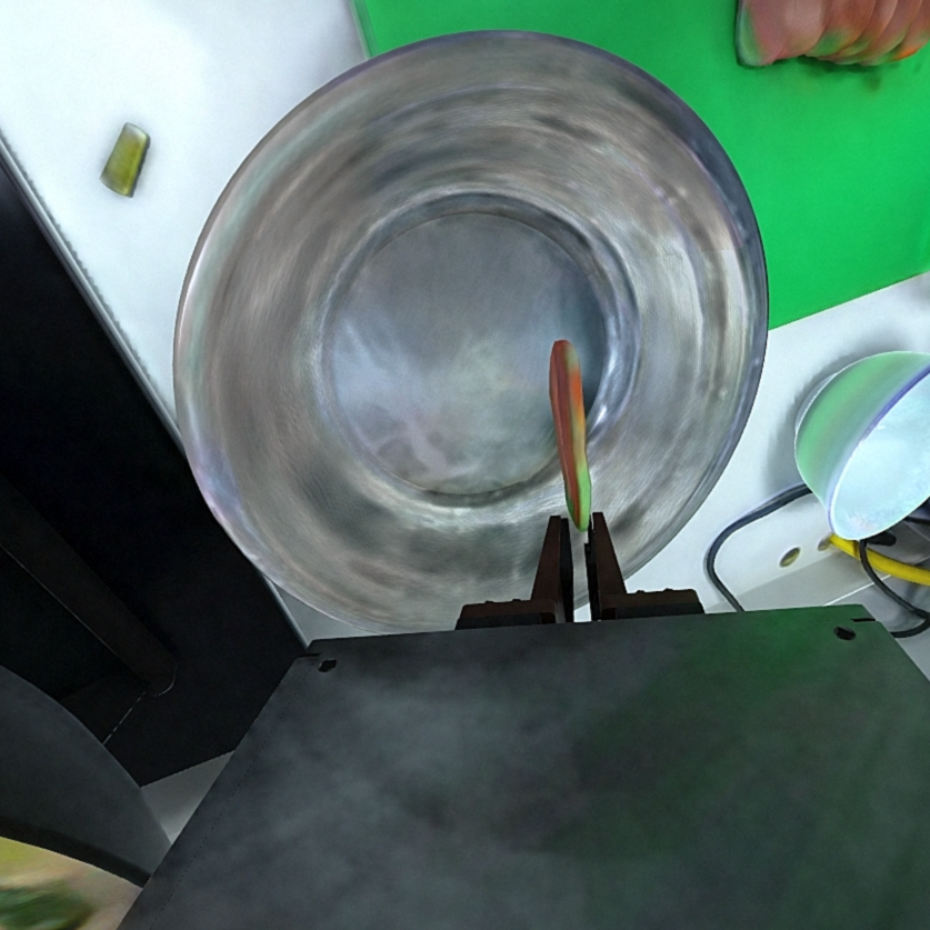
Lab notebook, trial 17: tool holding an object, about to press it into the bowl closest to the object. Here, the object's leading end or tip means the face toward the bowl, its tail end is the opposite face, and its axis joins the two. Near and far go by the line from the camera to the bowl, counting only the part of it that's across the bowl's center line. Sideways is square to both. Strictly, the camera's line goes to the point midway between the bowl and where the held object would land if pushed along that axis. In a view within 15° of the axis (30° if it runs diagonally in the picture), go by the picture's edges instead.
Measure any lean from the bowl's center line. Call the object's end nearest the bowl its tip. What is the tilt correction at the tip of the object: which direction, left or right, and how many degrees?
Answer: Left, 9°
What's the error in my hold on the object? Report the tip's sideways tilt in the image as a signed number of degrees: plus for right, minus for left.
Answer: 9°
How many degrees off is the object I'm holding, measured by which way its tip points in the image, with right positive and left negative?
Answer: 9°
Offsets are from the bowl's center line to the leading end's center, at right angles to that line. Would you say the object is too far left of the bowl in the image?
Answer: No
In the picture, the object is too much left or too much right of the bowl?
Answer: Too much right
